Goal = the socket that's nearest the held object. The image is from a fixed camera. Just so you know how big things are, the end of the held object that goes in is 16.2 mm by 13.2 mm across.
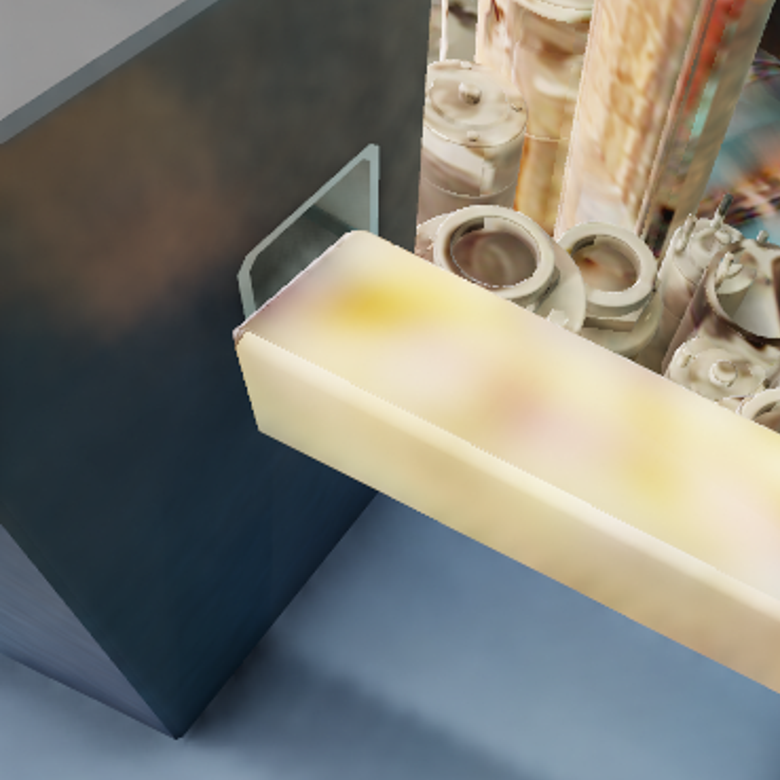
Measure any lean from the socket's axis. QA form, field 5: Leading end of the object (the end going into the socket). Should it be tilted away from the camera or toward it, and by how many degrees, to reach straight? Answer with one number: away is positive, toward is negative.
-6°

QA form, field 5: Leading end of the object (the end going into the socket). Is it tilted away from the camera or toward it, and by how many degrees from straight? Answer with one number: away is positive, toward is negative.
6°

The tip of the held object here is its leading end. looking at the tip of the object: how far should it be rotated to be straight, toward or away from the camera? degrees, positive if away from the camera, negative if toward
-6°

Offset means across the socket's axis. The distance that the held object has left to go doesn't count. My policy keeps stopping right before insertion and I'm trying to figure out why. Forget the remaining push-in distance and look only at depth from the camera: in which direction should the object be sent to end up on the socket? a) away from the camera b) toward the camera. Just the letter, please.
a

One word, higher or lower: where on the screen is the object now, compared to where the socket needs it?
lower

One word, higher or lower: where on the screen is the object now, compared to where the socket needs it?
lower

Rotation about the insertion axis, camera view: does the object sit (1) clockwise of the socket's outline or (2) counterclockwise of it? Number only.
1

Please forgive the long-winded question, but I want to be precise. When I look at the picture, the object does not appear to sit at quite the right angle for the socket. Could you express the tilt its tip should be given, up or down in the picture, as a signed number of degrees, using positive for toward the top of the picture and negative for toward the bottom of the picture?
+3°
